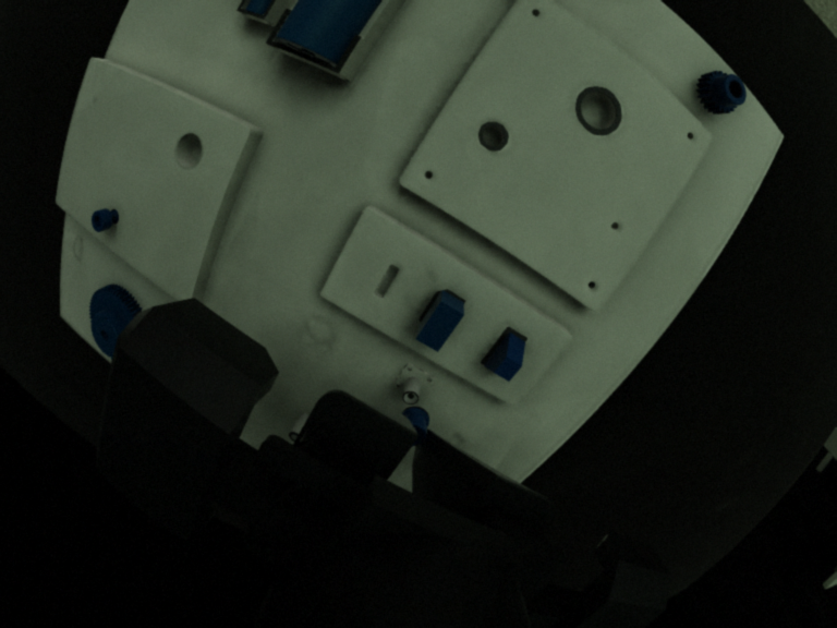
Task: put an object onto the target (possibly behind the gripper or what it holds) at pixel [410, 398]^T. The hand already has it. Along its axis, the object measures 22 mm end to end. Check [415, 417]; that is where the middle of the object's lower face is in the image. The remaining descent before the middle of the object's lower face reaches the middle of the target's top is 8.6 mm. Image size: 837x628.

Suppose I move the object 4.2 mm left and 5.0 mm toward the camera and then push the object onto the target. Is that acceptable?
Not yet. Tilt the object's tail end 6.1° away from the camera, pivoting on its leading end. Then make that move, and slide it straight on.
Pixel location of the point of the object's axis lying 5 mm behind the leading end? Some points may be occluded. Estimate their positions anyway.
[414, 423]
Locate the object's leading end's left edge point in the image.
[400, 415]
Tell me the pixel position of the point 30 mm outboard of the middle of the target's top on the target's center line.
[402, 437]
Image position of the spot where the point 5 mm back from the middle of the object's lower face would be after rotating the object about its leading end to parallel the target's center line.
[414, 424]
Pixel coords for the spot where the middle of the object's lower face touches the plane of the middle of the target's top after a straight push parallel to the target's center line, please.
[416, 407]
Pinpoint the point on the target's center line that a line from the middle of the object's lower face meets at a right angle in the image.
[408, 408]
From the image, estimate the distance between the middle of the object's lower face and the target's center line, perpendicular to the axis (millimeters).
6.5 mm
